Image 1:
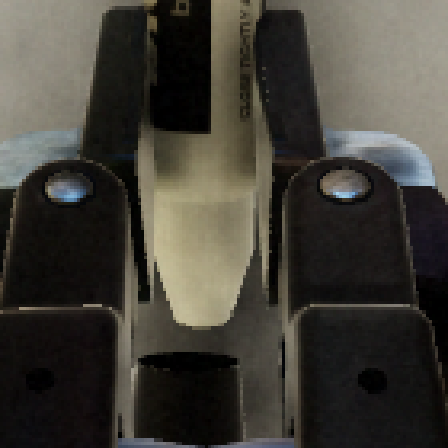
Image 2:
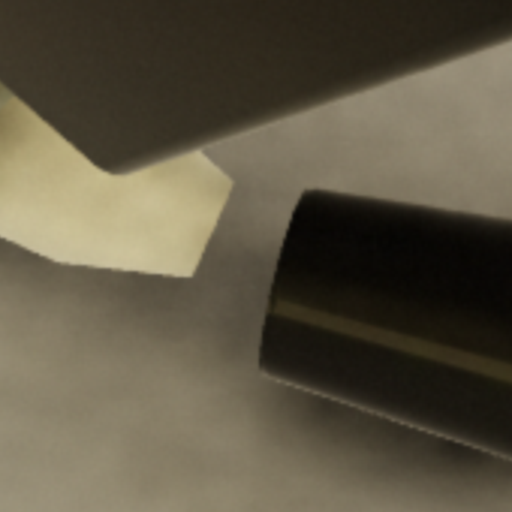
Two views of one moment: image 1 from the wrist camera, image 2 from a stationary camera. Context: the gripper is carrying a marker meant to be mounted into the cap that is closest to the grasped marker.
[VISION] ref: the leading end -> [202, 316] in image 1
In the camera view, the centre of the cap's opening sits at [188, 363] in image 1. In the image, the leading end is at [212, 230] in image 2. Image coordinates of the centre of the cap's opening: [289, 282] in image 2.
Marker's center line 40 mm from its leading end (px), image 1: [204, 38]
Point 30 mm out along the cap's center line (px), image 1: [190, 151]
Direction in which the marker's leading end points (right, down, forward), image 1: [-0.01, 0.99, 0.10]
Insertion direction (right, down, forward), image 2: [0.96, 0.25, -0.13]
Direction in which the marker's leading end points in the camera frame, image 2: [0.91, 0.41, 0.05]
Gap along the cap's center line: 6.8 mm
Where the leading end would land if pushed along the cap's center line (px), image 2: [297, 251]
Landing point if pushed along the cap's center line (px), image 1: [201, 365]
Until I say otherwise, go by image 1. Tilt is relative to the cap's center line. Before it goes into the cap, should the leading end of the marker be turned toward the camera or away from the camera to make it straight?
toward
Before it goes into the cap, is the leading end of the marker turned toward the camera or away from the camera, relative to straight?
away
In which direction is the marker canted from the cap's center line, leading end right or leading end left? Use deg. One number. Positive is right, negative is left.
0
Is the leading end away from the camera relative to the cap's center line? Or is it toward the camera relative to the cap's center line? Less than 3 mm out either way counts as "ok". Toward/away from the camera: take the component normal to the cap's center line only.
ok
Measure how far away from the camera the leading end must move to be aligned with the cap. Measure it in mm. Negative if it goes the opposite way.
1.6
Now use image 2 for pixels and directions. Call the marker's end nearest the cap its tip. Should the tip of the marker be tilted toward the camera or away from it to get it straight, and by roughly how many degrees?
Toward the camera, 9°
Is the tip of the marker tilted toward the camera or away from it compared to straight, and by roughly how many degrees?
Away from the camera, 9°
